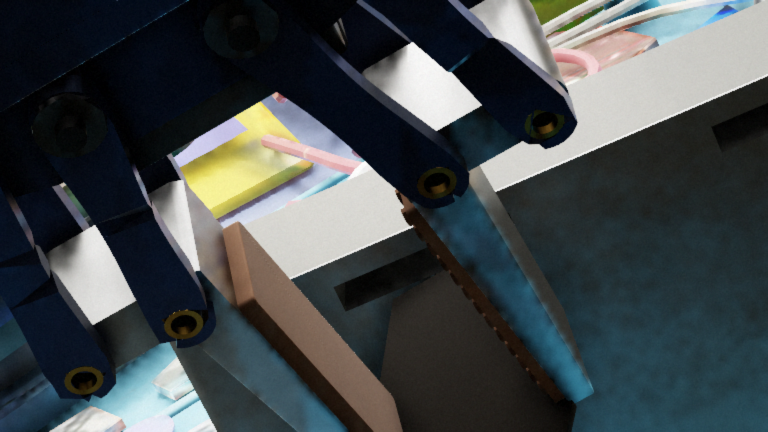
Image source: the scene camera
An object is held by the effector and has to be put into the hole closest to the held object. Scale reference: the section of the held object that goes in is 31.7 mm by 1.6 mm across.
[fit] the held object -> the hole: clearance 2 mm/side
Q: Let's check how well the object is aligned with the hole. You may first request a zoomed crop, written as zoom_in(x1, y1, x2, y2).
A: zoom_in(250, 102, 580, 432)
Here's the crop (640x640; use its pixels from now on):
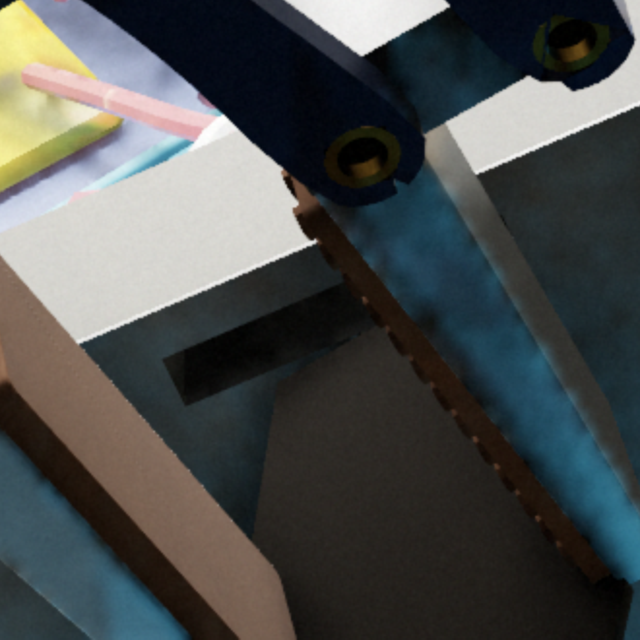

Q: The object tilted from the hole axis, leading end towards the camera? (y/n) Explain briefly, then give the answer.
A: If it were straight, the object would be seen about 23° from end-on
It's seen about 44° from end-on
Its back end leans 44 - 23 = 21° away from the camera, so its leading end points towards the camera
=> Yes

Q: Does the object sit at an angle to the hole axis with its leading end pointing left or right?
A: Left

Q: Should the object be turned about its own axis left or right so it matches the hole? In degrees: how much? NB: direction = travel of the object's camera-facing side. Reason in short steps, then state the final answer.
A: Across its leading end, its midline runs from [276, 390] to [430, 301]
Matched to the hole, that would run from [270, 382] to [435, 309]
So it's rolled about 9° left
=> 9° right

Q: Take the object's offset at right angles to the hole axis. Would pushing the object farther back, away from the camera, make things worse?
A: Yes

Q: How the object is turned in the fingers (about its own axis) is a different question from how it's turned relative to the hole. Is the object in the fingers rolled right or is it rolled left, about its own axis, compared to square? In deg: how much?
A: 1° left

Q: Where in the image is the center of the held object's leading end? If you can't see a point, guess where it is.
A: [353, 346]

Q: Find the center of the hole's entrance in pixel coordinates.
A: [342, 311]

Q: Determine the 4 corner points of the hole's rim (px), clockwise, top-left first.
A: [161, 359], [501, 214], [524, 263], [185, 406]

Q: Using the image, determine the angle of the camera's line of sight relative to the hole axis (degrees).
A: 23

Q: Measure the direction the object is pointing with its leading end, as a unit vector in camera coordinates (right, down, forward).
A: [-0.20, -0.64, 0.74]

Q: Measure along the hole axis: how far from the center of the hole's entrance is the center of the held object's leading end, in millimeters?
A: 4.5 mm

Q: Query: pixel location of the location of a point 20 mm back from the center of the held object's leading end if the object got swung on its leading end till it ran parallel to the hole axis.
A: [363, 432]

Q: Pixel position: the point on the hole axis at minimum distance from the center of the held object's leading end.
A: [344, 329]

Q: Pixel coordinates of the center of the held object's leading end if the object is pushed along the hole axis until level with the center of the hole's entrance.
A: [350, 327]
